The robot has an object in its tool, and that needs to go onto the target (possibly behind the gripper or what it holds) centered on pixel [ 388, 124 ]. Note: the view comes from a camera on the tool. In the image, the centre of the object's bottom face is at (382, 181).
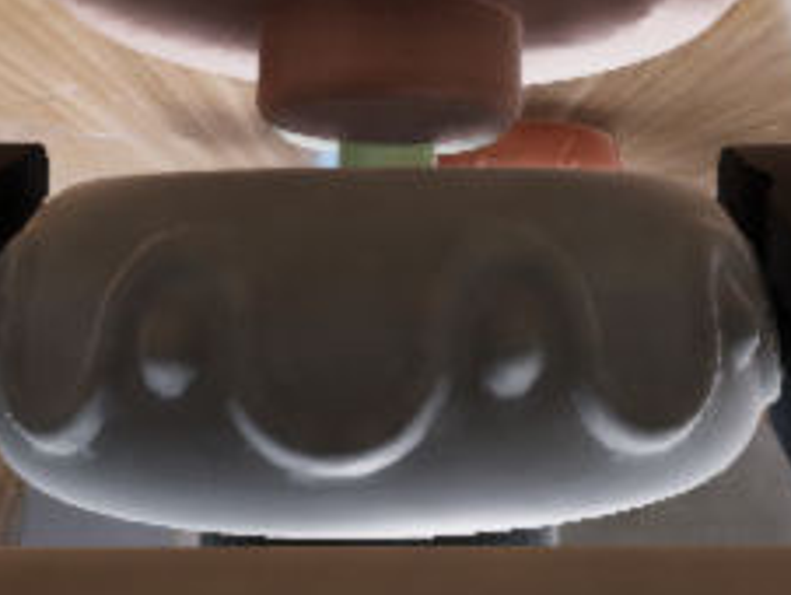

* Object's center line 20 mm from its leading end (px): (379, 492)
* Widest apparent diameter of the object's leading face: 655 px
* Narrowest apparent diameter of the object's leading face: 30 px
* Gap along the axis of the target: 0.54 cm
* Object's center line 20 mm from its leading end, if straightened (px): (373, 497)
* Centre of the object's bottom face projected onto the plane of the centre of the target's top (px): (384, 113)

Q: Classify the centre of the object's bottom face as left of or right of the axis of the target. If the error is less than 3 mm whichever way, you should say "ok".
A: ok

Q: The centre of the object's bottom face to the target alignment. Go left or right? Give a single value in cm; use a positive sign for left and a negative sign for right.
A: -0.04

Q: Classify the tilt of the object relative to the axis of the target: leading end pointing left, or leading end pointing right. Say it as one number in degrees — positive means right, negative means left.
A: -1

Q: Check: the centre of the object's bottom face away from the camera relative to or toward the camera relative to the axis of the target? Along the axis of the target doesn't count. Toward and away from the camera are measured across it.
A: Toward

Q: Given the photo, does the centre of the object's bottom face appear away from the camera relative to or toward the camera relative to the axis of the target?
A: Toward

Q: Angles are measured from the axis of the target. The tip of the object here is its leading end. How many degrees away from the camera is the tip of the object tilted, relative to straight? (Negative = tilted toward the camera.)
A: -5°

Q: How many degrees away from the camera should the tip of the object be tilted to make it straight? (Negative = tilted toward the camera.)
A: 5°
